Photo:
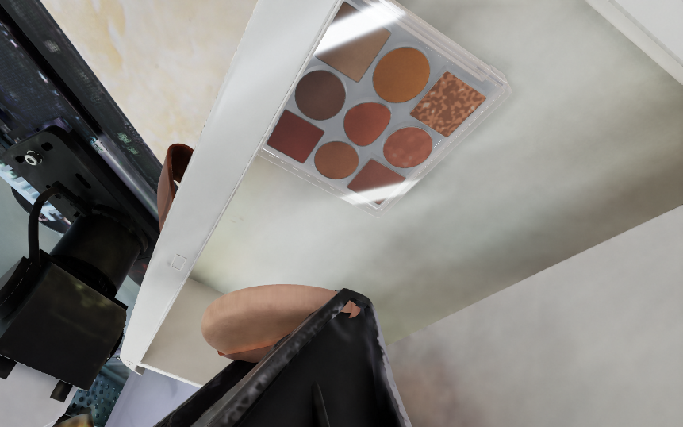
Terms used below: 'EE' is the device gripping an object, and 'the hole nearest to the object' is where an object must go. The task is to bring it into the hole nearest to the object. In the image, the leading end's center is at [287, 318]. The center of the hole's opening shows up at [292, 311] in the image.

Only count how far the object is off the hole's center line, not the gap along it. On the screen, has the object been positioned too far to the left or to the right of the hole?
It has been positioned too far to the left.
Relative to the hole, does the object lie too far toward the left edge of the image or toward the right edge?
It lies too far toward the left edge.
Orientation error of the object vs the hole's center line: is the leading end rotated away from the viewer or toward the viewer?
toward
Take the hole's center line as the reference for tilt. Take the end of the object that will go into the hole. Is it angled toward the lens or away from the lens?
Toward the lens
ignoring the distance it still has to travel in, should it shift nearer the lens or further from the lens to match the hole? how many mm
further from the lens, 11.7 mm
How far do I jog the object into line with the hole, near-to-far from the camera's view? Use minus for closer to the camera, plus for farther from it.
+11.7 mm
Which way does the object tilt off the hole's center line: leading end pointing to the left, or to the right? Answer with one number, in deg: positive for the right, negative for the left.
-10
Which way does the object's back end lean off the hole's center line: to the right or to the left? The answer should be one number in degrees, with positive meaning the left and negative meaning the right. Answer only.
-10
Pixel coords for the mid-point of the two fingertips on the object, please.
[285, 319]
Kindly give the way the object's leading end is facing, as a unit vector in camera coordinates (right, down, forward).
[0.02, -0.84, 0.54]
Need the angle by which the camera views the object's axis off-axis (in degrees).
67°
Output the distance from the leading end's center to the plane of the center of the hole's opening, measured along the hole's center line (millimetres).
10.6 mm
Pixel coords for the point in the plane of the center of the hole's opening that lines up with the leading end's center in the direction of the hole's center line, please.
[292, 294]
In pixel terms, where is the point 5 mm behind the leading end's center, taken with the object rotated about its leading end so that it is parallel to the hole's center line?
[284, 331]
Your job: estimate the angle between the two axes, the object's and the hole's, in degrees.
13°
